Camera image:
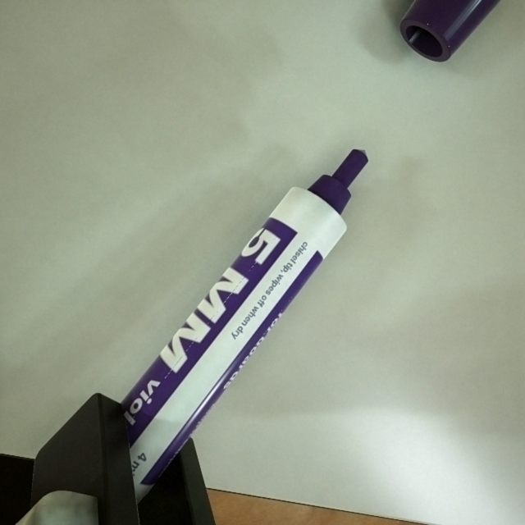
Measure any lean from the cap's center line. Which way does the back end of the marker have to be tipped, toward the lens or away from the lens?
Away from the lens

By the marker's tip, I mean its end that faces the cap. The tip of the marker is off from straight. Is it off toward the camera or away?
away

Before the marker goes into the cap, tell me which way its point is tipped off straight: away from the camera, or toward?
Away

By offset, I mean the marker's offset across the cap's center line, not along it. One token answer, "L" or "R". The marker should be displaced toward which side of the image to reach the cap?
L

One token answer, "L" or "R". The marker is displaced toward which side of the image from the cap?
R

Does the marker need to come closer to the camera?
No.
